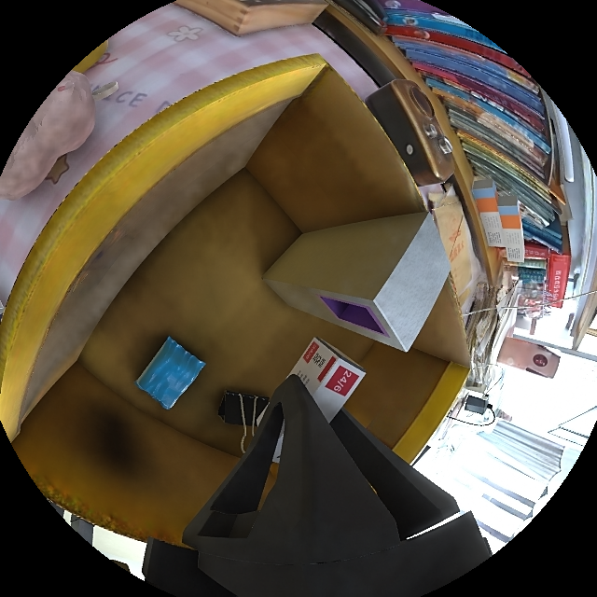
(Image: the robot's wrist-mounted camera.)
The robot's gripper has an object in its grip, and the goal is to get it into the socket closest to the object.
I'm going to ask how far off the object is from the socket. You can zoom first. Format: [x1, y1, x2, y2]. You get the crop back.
[230, 270, 430, 470]
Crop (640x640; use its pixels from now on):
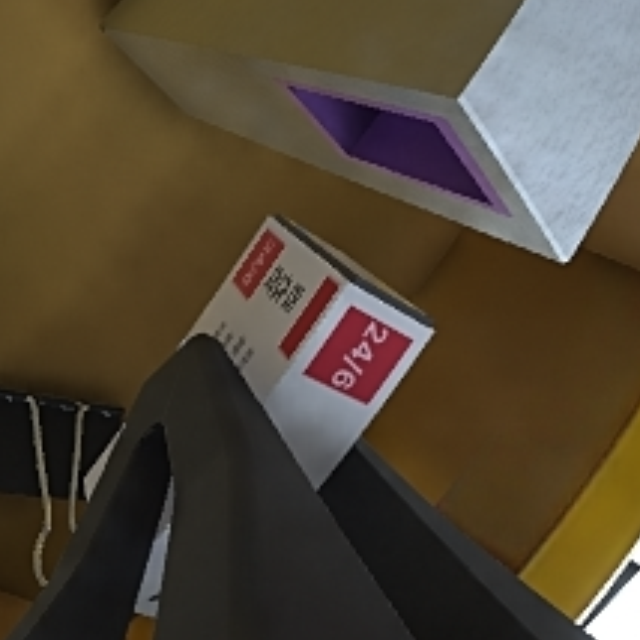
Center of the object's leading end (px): [349, 262]
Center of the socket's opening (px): [383, 141]
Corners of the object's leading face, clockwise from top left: [272, 209], [345, 254], [440, 324], [354, 273]
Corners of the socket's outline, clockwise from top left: [285, 85], [434, 122], [493, 206], [347, 155]
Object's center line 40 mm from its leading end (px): [185, 488]
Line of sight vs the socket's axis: 73°
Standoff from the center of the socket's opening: 15.3 mm
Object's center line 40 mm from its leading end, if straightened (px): [157, 489]
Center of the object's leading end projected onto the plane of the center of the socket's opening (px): [415, 174]
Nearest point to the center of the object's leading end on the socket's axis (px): [314, 231]
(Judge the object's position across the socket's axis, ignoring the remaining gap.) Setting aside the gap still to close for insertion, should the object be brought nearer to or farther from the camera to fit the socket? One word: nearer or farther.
nearer
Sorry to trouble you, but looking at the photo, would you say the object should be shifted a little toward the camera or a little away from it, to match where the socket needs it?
toward
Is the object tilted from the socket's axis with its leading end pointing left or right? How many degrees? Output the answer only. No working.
Left, 4°
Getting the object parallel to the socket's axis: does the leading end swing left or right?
Right
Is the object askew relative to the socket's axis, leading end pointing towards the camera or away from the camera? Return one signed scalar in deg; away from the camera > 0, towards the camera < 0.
-10
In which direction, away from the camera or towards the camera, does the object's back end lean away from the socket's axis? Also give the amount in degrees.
Away, 10°
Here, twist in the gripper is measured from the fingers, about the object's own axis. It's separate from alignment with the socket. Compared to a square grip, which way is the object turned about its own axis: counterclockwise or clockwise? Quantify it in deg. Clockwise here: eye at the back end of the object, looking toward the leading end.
Counterclockwise, 1°
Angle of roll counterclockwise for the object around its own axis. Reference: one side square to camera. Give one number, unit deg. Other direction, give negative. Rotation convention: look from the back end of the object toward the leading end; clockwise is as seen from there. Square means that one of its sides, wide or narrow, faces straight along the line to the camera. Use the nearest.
-31
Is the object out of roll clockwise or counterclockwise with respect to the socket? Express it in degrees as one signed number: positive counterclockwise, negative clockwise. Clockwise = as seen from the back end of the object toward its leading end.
12
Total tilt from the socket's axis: 11°
